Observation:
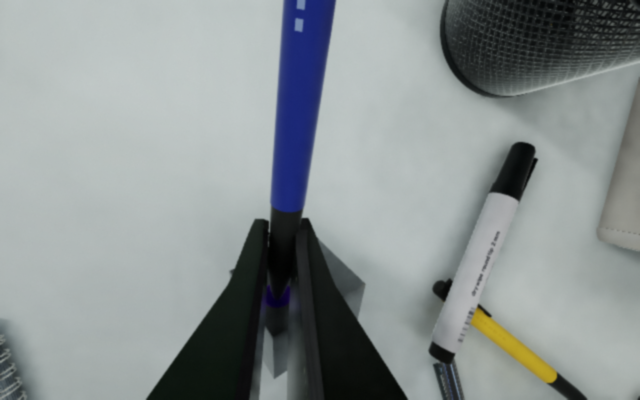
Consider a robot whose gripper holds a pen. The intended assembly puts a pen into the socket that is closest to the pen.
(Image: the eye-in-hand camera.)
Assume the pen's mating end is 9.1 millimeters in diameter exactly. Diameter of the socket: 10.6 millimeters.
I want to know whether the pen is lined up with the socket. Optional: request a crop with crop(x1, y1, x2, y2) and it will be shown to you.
crop(220, 220, 320, 320)
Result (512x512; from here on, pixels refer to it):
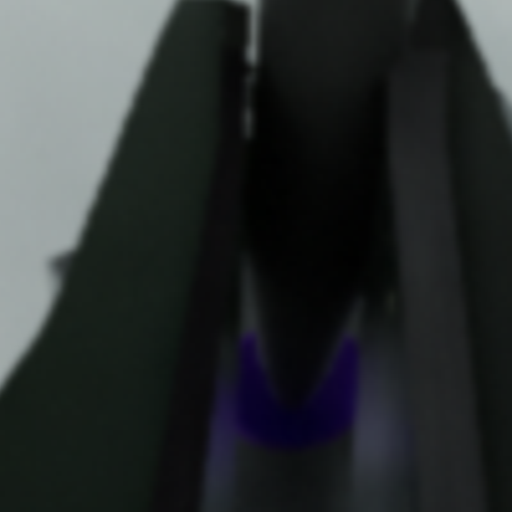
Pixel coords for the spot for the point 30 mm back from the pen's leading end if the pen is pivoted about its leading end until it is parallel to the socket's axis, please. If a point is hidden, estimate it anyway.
[287, 79]
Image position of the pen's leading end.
[293, 394]
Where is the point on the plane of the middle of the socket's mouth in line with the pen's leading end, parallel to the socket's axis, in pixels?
[293, 400]
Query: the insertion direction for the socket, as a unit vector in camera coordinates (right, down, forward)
[-0.07, 0.82, 0.57]
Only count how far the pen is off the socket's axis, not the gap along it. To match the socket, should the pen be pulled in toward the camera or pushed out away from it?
Pushed out
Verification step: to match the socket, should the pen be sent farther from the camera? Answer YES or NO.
YES
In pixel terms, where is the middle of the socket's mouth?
[295, 382]
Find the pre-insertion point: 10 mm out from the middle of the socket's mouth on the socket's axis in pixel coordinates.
[293, 289]
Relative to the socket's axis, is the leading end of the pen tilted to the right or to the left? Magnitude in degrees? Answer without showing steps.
Left, 5°
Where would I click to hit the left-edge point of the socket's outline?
[221, 386]
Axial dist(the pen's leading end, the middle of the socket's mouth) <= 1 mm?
Yes
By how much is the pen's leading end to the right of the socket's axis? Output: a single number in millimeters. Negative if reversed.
0
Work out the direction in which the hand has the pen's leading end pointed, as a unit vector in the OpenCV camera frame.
[-0.15, 0.82, 0.55]
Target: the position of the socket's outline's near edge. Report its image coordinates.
[296, 444]
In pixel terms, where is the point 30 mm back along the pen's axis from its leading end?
[327, 78]
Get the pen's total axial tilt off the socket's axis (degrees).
5°
